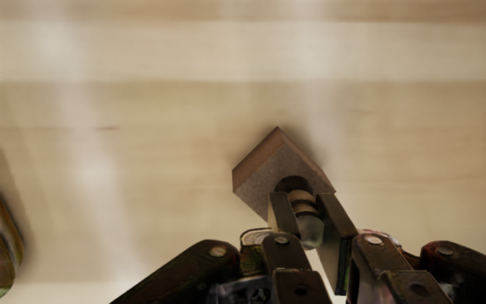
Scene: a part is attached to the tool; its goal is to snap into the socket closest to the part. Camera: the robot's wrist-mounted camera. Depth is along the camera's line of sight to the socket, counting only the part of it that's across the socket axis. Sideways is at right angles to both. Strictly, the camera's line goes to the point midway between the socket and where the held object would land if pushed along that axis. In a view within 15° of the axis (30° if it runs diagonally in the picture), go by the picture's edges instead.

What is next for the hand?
Shift the part 2.0 mm nearer to the camera. Then guide it straight in.
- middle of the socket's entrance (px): (293, 193)
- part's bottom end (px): (296, 205)
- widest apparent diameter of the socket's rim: 40 px
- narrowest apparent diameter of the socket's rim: 36 px
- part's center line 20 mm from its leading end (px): (305, 230)
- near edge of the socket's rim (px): (286, 176)
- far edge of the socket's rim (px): (299, 210)
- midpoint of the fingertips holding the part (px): (299, 216)
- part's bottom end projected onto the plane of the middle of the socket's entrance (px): (293, 198)
